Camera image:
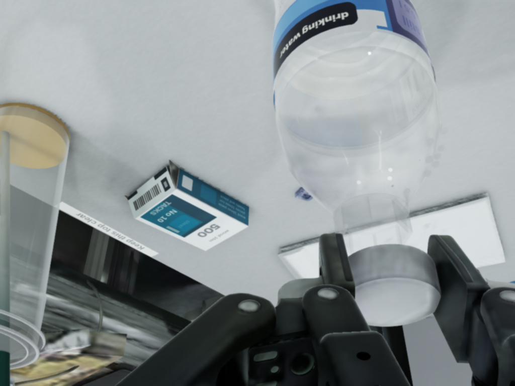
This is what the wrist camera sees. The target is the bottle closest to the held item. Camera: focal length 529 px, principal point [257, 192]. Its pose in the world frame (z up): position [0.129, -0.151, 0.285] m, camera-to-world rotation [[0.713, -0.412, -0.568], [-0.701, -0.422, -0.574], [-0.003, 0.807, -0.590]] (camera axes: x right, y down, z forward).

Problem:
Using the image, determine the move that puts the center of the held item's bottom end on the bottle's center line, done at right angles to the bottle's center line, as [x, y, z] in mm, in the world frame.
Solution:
[-1.4, 1.6, 0.0]
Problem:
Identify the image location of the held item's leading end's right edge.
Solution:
[435, 265]
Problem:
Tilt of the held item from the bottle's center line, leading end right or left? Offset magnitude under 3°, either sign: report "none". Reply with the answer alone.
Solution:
none
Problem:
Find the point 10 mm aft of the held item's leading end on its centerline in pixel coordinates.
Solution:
[389, 298]
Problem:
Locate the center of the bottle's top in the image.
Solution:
[374, 237]
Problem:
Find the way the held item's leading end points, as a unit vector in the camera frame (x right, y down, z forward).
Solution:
[0.04, -0.75, 0.65]
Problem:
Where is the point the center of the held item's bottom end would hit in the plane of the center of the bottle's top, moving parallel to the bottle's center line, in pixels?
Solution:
[380, 237]
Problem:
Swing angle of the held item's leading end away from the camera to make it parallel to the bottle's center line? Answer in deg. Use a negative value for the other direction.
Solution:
-5
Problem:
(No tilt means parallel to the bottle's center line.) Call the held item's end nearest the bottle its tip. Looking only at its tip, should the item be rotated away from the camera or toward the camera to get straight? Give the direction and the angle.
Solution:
Toward the camera, 5°
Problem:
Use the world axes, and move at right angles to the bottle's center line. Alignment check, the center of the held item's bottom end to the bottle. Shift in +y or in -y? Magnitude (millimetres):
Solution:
1.6 mm +y
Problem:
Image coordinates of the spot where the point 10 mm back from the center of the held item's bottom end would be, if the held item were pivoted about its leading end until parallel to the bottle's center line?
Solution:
[390, 300]
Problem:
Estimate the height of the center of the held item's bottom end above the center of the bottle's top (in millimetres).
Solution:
11.6
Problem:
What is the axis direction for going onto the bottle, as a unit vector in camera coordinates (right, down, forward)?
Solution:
[0.00, -0.81, 0.59]
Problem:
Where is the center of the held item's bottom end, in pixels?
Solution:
[385, 270]
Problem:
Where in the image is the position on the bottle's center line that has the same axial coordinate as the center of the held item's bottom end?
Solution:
[378, 270]
